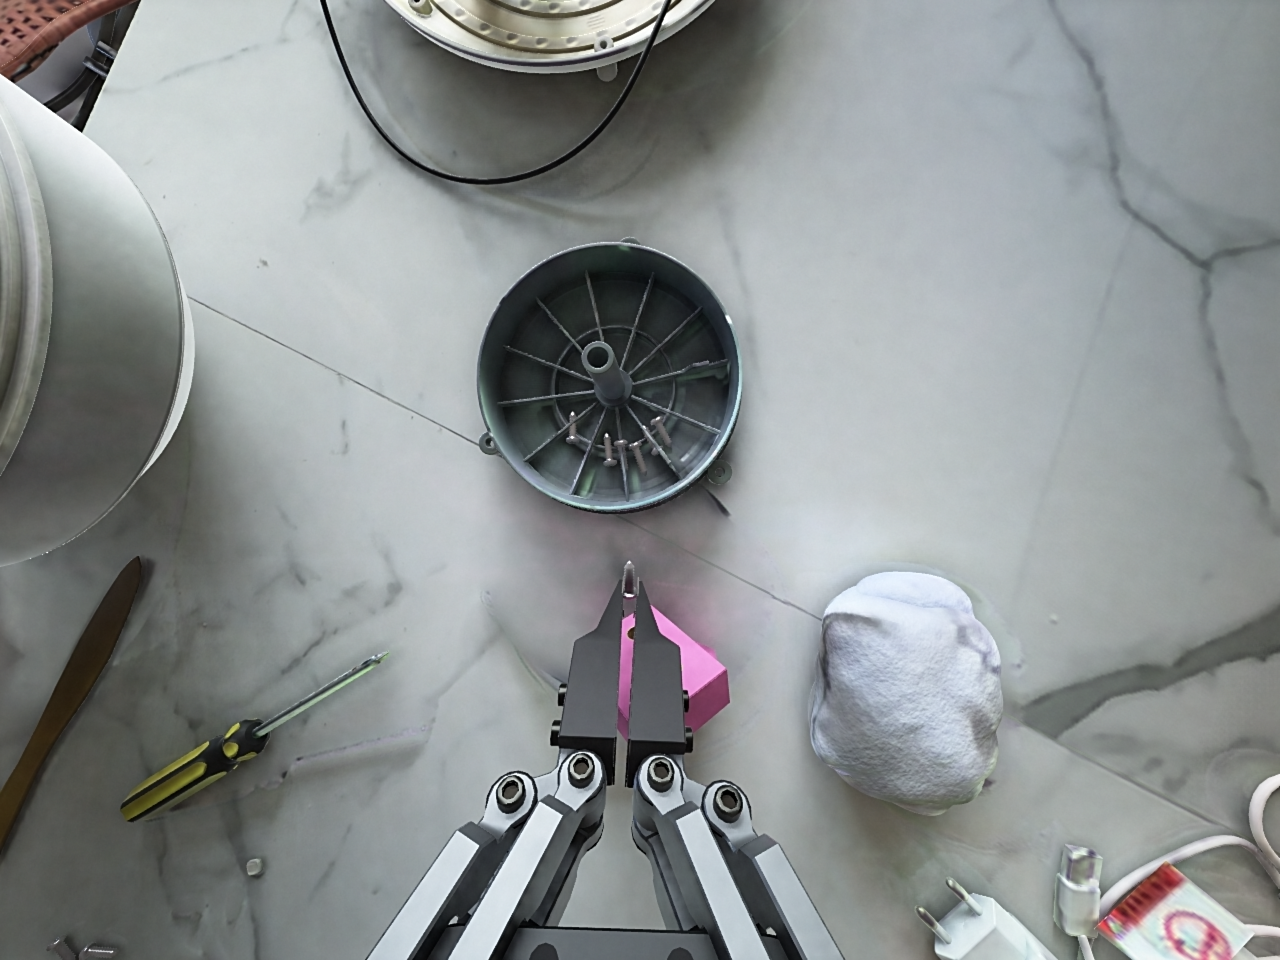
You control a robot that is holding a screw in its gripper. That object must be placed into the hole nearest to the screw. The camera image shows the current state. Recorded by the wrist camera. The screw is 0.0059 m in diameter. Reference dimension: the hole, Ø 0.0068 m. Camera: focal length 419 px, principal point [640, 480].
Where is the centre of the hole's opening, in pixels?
[636, 632]
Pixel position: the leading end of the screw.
[629, 596]
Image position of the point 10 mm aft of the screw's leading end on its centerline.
[629, 573]
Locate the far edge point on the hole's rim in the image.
[634, 626]
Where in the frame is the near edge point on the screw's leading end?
[630, 602]
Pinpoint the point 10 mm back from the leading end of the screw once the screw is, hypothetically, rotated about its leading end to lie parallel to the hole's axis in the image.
[624, 573]
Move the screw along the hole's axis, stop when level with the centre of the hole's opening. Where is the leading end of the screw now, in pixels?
[638, 639]
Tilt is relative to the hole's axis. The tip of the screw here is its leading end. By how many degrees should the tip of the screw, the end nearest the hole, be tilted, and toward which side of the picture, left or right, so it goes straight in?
9° to the right
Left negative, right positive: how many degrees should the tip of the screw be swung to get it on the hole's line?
9°
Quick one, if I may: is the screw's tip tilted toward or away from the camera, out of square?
Away
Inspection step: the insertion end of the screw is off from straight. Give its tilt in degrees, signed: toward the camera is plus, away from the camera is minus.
-3°
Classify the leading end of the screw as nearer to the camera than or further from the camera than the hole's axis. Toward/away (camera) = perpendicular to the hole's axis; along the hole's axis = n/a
Nearer
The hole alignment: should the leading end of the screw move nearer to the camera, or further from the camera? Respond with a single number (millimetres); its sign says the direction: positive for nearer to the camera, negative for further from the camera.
-4
